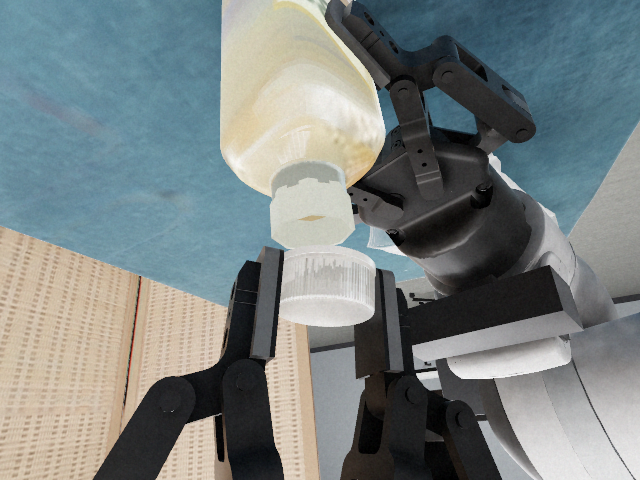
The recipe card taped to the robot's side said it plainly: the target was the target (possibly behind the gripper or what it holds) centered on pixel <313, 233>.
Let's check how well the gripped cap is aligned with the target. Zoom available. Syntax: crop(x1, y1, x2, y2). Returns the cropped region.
crop(210, 170, 380, 340)
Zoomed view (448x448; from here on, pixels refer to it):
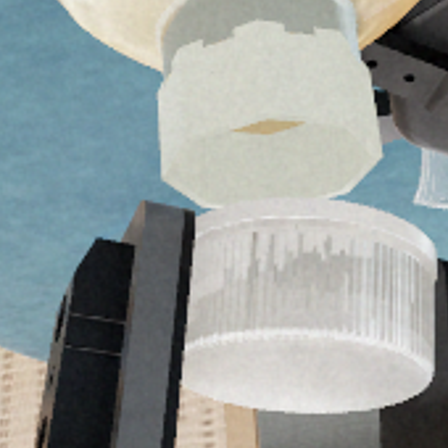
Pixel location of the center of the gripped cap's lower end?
(304, 255)
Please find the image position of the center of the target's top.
(271, 168)
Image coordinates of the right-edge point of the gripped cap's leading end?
(436, 259)
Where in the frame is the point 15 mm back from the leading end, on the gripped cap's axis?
(299, 358)
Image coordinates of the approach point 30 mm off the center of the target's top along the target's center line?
(292, 377)
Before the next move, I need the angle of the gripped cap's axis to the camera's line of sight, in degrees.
66°
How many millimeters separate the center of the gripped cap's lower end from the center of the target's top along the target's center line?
11.8 mm
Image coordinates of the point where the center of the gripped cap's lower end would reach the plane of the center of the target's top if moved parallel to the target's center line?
(295, 180)
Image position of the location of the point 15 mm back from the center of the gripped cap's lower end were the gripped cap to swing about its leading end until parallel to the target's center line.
(315, 359)
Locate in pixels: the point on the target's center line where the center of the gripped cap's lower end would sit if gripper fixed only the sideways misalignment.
(279, 245)
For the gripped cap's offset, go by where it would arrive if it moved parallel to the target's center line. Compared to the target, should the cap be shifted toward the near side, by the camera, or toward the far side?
Toward the near side, 4.9 mm.
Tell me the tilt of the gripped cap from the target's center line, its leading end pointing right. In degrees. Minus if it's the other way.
8
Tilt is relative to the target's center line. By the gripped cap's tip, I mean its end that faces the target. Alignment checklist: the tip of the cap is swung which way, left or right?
right
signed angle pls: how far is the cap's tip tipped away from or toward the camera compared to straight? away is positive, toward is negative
+3°
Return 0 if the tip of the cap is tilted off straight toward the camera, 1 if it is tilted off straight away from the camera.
1
